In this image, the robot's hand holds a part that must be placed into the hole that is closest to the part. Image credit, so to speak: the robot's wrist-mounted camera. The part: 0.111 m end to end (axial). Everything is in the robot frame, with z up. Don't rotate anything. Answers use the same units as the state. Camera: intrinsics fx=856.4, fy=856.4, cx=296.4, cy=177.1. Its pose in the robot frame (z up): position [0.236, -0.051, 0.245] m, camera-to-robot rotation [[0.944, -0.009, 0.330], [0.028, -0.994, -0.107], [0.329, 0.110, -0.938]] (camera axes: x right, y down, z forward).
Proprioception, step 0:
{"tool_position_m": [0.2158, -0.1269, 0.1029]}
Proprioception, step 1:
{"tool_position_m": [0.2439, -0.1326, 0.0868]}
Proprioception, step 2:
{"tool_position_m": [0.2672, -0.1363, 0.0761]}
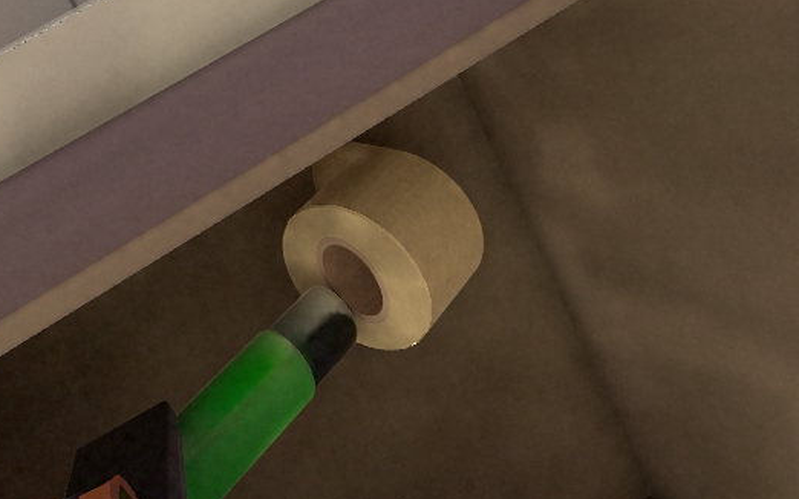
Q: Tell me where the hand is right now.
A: [0.2672, -0.1363, 0.0761]

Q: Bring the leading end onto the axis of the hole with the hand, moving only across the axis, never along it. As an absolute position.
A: [0.2667, -0.1274, 0.0841]

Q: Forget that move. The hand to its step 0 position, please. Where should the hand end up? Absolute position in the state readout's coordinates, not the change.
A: [0.2158, -0.1269, 0.1029]

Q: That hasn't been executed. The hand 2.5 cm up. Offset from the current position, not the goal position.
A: [0.0000, 0.0000, 0.0250]
